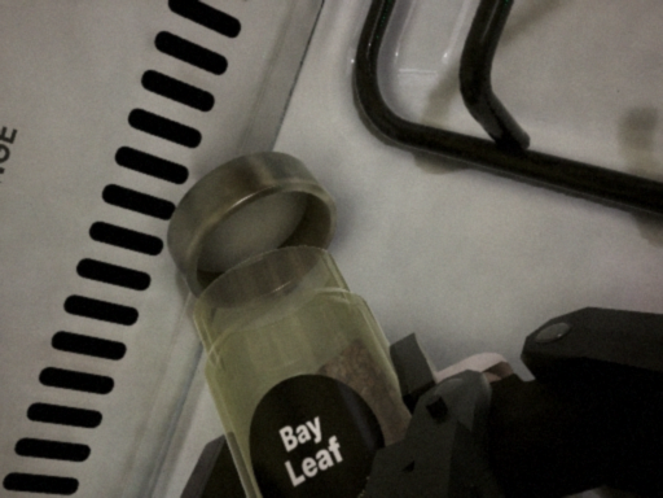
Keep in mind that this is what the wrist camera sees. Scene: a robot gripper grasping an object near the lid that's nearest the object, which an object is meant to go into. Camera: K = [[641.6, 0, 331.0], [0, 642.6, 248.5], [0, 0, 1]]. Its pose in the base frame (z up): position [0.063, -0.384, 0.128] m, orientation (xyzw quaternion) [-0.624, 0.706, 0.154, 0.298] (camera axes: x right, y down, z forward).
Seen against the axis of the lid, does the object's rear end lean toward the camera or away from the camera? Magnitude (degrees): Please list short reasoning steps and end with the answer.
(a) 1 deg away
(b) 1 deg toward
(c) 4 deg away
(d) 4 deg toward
If it were straight, the object would be seen about 58° from end-on
It's seen about 62° from end-on
Its rear end leans 62 - 58 = 4° away from the camera, so its leading end points toward the camera
Answer: c
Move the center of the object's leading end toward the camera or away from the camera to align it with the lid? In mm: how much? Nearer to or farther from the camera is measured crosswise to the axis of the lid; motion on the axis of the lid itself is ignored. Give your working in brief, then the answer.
Leading end at [266, 292], lid at [266, 251]
Gap along the axis ≈ 9.6 mm
Pushed straight in, it lands at [249, 266]
Its miss has a component of 3.2 px away from the camera
Scale that way ≈ 2.24 px/mm
Offset = 3.2 / 2.24 = 1.4 mm
Answer: 1.4 mm toward
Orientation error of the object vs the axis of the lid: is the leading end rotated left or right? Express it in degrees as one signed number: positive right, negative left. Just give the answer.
8
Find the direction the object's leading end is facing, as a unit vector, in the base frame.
[0.88, 0.47, 0.00]
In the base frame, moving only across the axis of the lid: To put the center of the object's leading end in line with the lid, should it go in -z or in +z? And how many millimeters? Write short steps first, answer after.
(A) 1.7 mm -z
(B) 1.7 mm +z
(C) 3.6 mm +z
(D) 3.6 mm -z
Move right ≈ 5.9 mm, along [0.53, -0.69, -0.50]
Move away from the camera ≈ -1.4 mm, along [-0.30, 0.40, -0.87]
z: 5.9 × -0.5 + -1.4 × -0.87 = -1.7 mm
Answer: A
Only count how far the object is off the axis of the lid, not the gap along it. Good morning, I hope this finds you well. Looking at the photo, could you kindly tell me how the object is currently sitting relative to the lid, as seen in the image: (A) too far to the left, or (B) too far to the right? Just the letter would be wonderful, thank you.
A
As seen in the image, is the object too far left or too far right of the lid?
Too far left
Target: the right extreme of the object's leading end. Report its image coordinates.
[334, 258]
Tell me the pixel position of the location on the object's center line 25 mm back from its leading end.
[305, 380]
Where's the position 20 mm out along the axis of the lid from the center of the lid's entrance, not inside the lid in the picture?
[305, 306]
